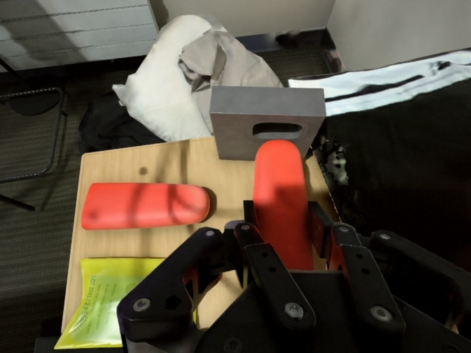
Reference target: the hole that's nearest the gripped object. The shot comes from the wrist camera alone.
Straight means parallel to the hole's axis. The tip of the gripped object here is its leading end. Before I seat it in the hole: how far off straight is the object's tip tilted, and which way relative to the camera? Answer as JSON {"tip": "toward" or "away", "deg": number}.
{"tip": "toward", "deg": 8}
